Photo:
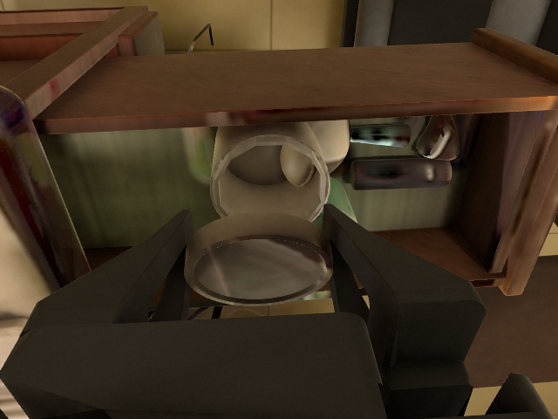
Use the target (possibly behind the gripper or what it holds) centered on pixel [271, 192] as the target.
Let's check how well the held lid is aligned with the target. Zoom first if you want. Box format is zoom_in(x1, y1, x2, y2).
zoom_in(100, 50, 420, 370)
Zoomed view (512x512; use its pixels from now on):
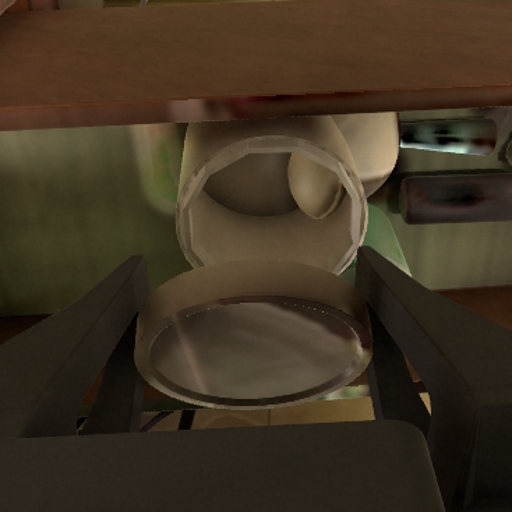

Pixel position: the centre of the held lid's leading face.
x=254, y=326

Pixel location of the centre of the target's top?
x=273, y=228

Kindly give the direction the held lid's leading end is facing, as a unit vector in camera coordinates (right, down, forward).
[-0.06, -0.80, 0.60]

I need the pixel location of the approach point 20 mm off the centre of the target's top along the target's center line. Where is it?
x=278, y=273

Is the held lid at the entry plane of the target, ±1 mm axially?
no

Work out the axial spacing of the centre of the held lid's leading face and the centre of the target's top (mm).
28 mm

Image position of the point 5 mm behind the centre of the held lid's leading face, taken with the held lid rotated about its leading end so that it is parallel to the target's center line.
x=254, y=340

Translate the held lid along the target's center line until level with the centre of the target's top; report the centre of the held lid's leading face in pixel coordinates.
x=250, y=258

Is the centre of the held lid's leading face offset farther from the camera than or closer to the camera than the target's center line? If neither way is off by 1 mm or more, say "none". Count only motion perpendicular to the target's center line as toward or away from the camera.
farther

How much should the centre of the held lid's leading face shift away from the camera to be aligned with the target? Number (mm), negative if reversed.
-9

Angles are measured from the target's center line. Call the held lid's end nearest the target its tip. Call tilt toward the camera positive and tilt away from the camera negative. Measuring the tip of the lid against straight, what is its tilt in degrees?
+19°

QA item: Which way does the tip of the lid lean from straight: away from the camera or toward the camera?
The tip leans 19° toward the camera.
